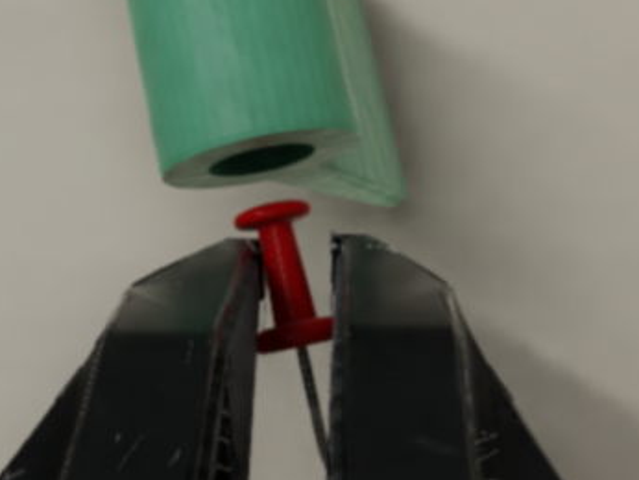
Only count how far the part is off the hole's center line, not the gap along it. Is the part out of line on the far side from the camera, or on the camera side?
On the far side from the camera, 2 mm.
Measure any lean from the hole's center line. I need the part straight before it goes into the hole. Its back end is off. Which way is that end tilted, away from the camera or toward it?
Away from the camera.
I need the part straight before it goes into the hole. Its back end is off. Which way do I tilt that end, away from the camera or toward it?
Toward the camera.
